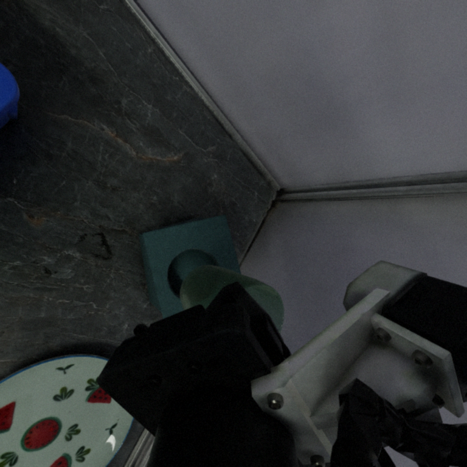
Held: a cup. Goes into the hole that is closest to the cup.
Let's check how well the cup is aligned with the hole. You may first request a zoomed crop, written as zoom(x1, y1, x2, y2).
zoom(120, 210, 250, 340)
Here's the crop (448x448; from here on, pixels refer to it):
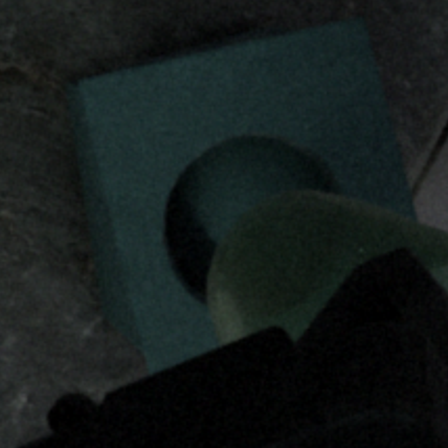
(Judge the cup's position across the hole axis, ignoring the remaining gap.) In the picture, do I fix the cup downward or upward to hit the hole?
Fix it upward in the picture.
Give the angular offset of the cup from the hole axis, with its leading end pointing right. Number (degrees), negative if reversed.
-19
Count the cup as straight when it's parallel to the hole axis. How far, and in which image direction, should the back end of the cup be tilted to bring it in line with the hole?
19° to the left
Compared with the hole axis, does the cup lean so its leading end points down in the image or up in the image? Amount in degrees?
up, 17 deg
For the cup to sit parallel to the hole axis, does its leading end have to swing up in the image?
no
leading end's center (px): [288, 271]
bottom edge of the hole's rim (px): [255, 319]
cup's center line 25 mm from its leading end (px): [321, 301]
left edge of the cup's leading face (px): [205, 286]
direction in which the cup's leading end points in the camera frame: [-0.53, -0.19, 0.83]
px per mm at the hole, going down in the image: 2.6
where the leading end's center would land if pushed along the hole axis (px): [280, 261]
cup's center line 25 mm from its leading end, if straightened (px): [297, 280]
